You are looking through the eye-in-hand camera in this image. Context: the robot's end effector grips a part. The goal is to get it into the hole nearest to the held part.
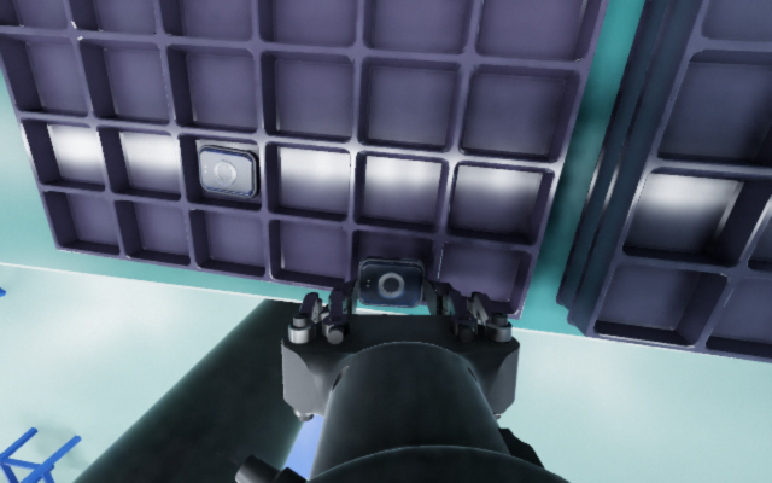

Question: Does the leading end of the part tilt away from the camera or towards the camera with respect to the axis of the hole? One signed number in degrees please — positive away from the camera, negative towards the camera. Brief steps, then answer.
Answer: Leading end at (390, 280)
10 mm back along its center line: (391, 284)
If it were straight, that would be at (389, 286)
The difference has a component of 1.7 px towards the camera
At about 1.17 px/mm, that's 1.7 / 1.17 = 1.5 mm
Its rear end leans asin(1.5 / 10) = 9° that way, so its leading end points away from the camera
Answer: 9
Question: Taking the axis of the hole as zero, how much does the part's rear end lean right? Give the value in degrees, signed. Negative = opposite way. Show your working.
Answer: Leading end at (390, 280)
10 mm back along its center line: (391, 284)
If it were straight, that would be at (389, 286)
The difference has a component of 1.7 px right
At about 1.31 px/mm, that's 1.7 / 1.31 = 1.3 mm
Its rear end leans asin(1.3 / 10) = 7° that way, so its leading end points left
Answer: 7
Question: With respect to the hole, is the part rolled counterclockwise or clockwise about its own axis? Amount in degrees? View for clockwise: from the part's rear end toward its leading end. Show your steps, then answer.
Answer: Across its leading end, its midline runs from (358, 278) to (422, 282)
Matched to the hole, that would run from (358, 277) to (422, 282)
So it's rolled about 1° counterclockwise
Answer: 1 deg counterclockwise
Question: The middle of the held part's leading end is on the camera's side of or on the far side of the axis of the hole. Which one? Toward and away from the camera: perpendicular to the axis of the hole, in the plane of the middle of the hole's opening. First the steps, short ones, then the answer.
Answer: Leading end at (390, 280), hole at (391, 266)
Gap along the axis ≈ 9.7 mm
Pushed straight in, it lands at (392, 275)
Its miss has a component of 7.7 px away from the camera
Scale that way ≈ 1.1 px/mm
Offset = 7.7 / 1.1 = 7.0 mm
Answer: Far side
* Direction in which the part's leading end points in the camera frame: [-0.02, -0.22, 0.98]
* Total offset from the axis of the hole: 7.5 mm
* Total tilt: 11 deg
